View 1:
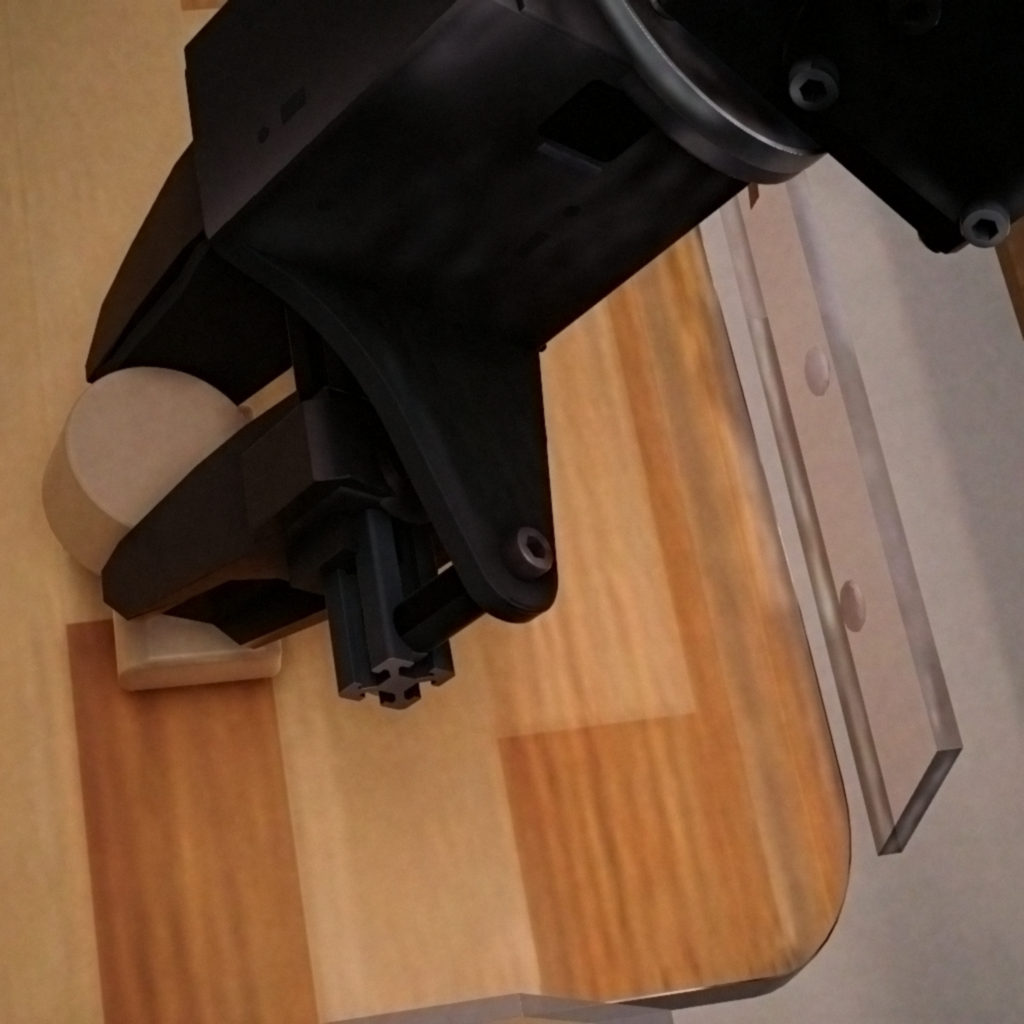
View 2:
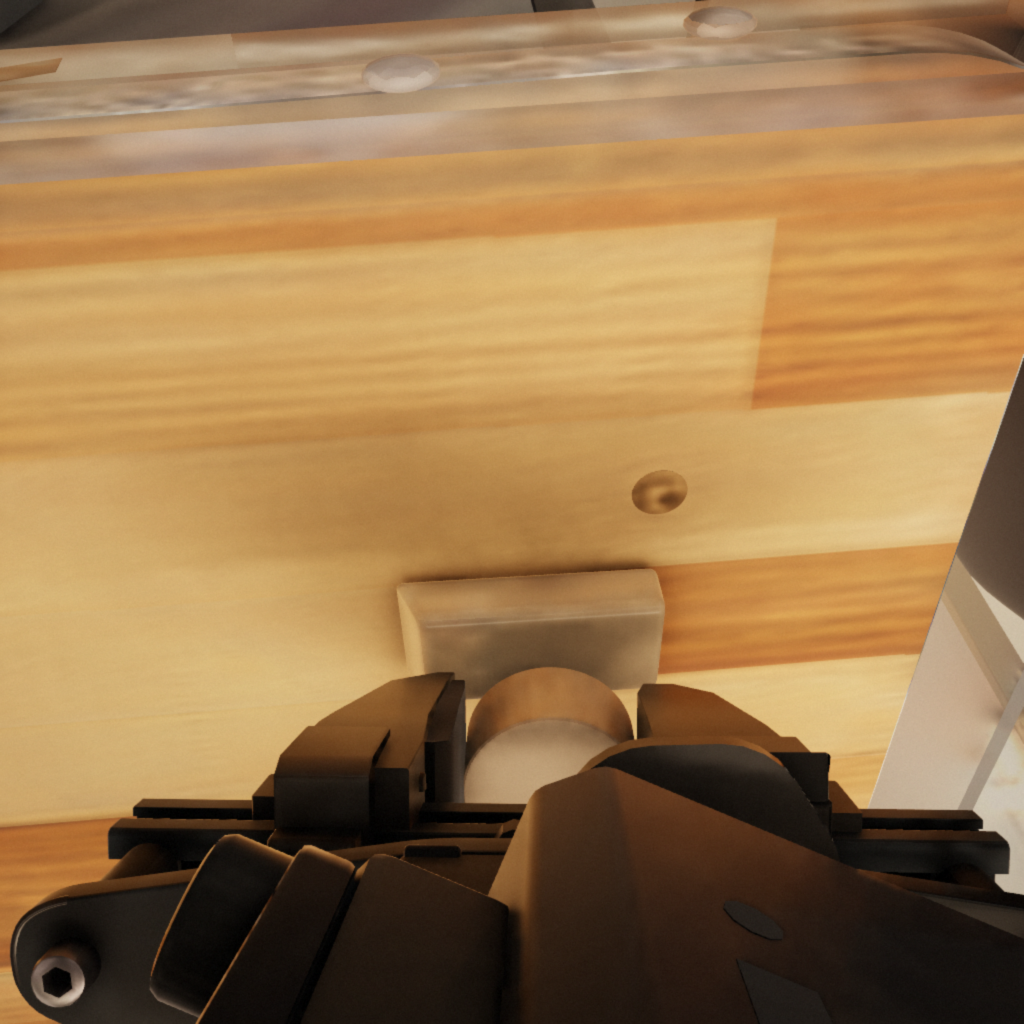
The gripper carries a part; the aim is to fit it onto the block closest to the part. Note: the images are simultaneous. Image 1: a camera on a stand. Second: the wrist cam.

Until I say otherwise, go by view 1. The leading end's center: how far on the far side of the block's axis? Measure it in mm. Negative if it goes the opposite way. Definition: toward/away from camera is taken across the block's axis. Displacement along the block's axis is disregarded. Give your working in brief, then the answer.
View 1: leading end at (138, 504), block at (192, 529)
View 2: leading end at (549, 736), block at (542, 659)
Let g be the gap along the axis, d the offset away from view 1's camera, and s the offset to the right in view 1
s ≈ -7.3 mm
In view 1 it looks 3.8 mm out along the axis: 0.42 g + 0.91 d + 0.03 s = 3.8
In view 2 it looks 12.5 mm out along the axis: 0.75 g - 0.07 d - 0.65 s = 12.5
Solving: g = 10.3 mm, d = -0.3 mm
=> -0.3
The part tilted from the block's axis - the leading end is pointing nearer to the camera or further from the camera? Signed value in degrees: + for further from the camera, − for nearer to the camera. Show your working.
Leading end at (138, 504)
10 mm back along its center line: (157, 466)
If it were straight, that would be at (135, 472)
The difference has a component of 5.5 px further from the camera
At about 6.69 px/mm, that's 5.5 / 6.69 = 0.8 mm
Its back end leans asin(0.8 / 10) = 5° that way, so its leading end points nearer to the camera
=> -5
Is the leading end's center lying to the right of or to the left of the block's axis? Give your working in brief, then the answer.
Leading end at (138, 504), block at (192, 529)
Gap along the axis ≈ 10.2 mm
Pushed straight on, it lands at (141, 535)
Its miss has a component of 51.7 px to the left
Scale that way ≈ 7.12 px/mm
Offset = 51.7 / 7.12 = 7.3 mm
=> Left
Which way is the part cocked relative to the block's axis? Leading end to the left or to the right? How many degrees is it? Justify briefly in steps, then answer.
Leading end at (138, 504)
10 mm back along its center line: (157, 466)
If it were straight, that would be at (135, 472)
The difference has a component of 22.8 px to the right
At about 7.57 px/mm, that's 22.8 / 7.57 = 3.0 mm
Its back end leans asin(3.0 / 10) = 17° that way, so its leading end points to the left
=> 17 deg left
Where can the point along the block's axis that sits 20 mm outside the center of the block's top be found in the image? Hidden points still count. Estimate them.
(190, 467)
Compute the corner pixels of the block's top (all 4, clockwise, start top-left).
(107, 410), (251, 399), (280, 653), (129, 667)
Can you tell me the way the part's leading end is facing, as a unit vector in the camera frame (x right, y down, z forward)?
[-0.40, 0.50, 0.77]
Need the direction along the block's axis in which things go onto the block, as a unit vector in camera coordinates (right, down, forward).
[-0.12, 0.43, 0.90]
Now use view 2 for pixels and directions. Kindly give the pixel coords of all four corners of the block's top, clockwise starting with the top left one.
(416, 624), (667, 608), (657, 692), (427, 707)
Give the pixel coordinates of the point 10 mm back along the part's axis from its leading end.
(551, 775)
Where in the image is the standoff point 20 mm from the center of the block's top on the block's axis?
(555, 760)
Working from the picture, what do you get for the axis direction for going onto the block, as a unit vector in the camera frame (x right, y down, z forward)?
[-0.07, -0.64, 0.77]
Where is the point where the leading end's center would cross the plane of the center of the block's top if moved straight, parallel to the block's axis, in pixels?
(544, 688)
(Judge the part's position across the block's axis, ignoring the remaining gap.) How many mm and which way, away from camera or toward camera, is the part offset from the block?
7.3 mm away from the camera.
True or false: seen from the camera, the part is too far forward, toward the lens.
False
